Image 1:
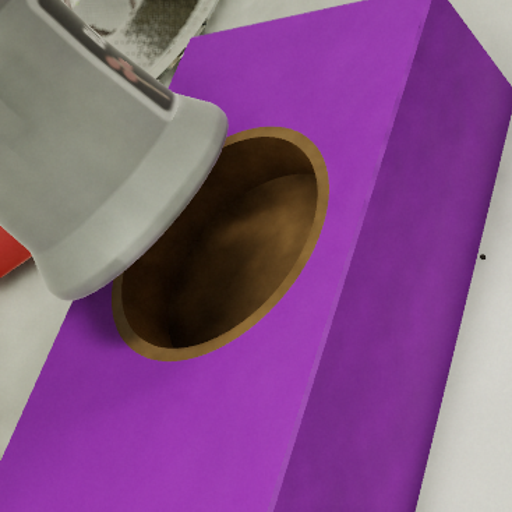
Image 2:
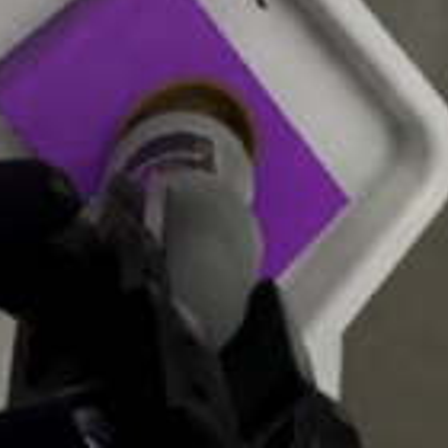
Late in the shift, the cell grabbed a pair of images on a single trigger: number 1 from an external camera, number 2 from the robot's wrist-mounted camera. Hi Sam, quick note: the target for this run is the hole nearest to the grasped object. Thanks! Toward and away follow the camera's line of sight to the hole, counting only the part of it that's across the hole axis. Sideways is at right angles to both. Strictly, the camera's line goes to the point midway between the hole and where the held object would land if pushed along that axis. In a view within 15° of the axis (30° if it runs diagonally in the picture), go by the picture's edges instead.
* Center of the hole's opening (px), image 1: x=216, y=236
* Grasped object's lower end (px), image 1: x=145, y=204
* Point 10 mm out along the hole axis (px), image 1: x=181, y=208
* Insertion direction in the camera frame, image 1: [0.48, 0.54, 0.69]
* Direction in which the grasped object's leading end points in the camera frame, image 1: [0.64, 0.64, 0.43]
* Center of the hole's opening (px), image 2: x=187, y=154
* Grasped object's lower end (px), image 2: x=179, y=182
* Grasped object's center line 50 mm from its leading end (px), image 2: x=181, y=259
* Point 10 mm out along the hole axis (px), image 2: x=198, y=163
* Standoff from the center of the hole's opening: 11.7 mm
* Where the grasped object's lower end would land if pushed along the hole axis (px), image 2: x=167, y=171
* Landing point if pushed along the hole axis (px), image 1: x=186, y=237

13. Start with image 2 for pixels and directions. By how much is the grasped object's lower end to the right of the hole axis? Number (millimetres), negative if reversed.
-6.5

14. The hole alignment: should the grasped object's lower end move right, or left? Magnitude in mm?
Right, 6.5 mm

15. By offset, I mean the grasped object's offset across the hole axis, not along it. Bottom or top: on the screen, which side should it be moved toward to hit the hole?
top

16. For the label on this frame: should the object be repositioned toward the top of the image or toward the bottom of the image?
Top

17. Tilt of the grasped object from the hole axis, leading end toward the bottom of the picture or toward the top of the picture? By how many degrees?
Up, 1 degree

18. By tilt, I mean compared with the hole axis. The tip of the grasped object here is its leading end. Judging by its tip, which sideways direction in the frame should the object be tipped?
Left
